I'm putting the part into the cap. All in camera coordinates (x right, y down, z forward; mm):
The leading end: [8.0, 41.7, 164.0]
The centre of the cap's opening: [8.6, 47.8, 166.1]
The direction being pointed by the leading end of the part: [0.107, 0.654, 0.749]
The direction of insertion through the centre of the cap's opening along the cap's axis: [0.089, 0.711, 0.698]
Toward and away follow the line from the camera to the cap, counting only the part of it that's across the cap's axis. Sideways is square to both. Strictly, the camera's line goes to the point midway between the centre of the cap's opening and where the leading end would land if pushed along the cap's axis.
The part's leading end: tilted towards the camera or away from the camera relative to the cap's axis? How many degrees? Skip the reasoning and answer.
away, 4°

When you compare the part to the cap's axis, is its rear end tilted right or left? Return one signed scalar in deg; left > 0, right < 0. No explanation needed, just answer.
1

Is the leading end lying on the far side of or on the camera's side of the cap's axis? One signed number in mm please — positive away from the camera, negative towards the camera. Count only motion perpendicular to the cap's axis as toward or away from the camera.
3
